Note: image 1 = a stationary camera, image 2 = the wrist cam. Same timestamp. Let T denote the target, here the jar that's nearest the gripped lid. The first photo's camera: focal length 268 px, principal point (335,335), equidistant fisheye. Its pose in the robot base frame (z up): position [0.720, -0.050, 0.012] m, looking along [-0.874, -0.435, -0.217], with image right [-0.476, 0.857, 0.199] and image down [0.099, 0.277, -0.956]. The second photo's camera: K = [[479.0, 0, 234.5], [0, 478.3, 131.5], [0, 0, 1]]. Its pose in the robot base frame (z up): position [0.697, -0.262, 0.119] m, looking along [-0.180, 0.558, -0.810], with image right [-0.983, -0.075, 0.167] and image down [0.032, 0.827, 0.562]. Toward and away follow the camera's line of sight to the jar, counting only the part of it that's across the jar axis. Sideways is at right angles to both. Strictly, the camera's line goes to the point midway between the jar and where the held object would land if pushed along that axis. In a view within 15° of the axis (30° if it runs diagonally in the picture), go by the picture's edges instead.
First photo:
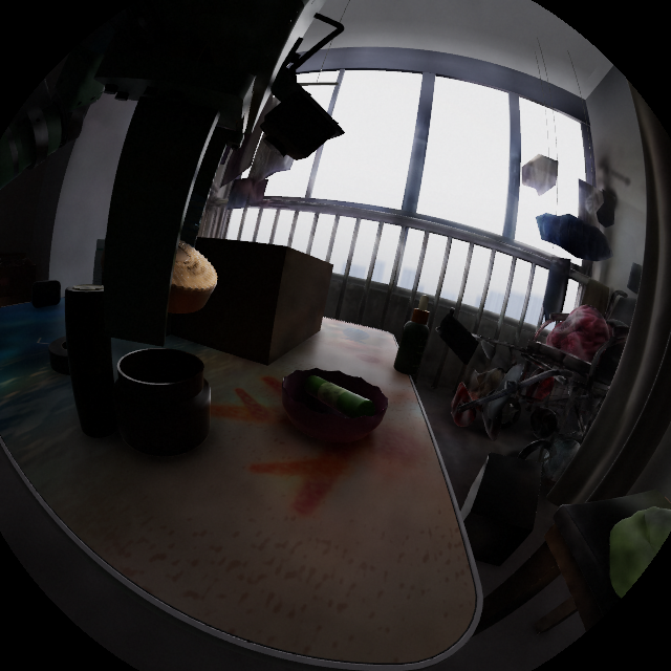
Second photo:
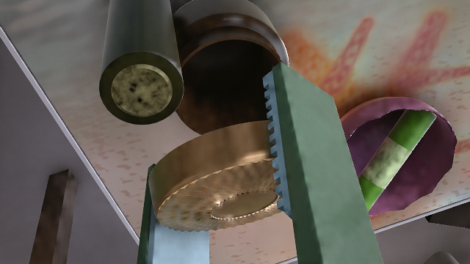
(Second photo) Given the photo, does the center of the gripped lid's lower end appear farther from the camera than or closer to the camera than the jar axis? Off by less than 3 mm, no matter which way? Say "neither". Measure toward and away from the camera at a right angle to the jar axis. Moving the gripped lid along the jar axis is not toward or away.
neither
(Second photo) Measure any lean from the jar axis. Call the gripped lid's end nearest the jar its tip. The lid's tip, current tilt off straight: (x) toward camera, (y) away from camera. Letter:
x
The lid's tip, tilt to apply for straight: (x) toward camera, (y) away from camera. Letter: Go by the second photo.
y
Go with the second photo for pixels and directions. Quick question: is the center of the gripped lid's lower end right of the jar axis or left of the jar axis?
Left
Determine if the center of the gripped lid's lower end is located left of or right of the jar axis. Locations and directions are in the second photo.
Left
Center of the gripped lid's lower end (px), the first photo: (155,275)
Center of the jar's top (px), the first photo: (160,363)
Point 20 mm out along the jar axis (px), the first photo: (161,324)
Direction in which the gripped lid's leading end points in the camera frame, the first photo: [-0.62, 0.74, 0.26]
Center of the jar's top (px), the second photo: (231,91)
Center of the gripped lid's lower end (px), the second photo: (233,165)
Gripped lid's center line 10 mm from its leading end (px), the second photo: (241,193)
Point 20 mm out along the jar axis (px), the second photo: (239,118)
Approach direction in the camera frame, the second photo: [-0.17, -0.56, 0.81]
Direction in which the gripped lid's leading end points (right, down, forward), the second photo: [-0.25, -0.86, 0.45]
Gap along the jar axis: 43.8 mm
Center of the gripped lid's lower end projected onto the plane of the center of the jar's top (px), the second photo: (215,96)
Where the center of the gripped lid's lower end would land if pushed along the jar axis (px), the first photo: (151,367)
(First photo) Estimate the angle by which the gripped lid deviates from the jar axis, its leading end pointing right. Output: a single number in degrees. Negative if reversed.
-18
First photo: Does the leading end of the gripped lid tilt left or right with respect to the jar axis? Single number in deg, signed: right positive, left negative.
-18
